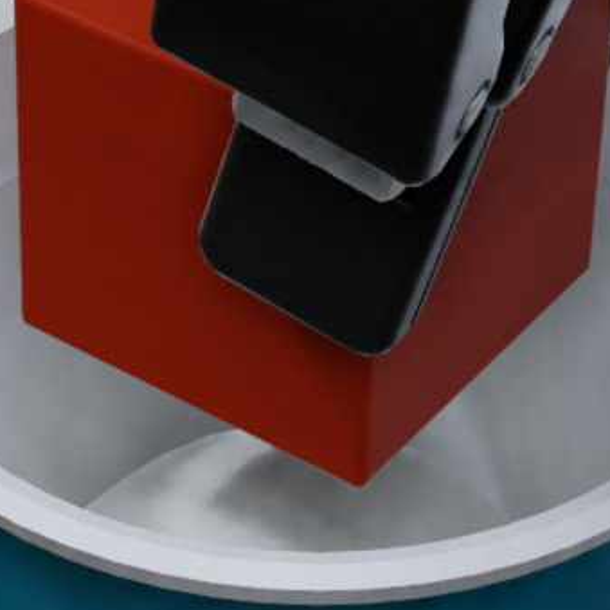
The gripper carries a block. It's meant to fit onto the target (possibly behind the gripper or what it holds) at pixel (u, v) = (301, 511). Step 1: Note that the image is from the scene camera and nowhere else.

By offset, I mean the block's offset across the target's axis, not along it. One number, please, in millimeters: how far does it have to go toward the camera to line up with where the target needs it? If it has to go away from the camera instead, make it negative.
+8 mm
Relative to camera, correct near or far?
Near
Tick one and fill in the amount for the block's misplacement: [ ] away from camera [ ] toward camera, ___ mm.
Away from camera, 8 mm
